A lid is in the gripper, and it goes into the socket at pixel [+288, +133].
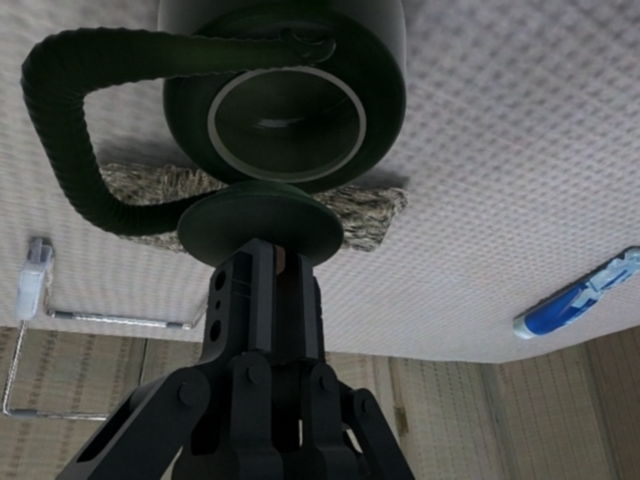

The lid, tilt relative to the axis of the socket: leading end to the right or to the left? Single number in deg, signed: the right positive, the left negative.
+1
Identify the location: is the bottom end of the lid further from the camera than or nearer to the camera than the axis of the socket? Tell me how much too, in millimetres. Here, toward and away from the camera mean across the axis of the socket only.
Further, 24.5 mm
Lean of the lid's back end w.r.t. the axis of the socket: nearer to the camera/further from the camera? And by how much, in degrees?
Further, 1°
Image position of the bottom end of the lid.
(263, 212)
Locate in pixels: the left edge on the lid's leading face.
(208, 212)
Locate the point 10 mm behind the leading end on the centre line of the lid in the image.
(263, 235)
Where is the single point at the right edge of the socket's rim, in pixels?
(359, 135)
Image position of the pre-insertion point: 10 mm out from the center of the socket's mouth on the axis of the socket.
(289, 154)
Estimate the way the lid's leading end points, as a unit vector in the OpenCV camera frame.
[-0.05, -0.87, 0.48]
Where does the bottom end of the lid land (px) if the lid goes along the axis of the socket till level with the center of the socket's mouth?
(263, 177)
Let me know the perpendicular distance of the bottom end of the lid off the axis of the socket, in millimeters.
26.4 mm
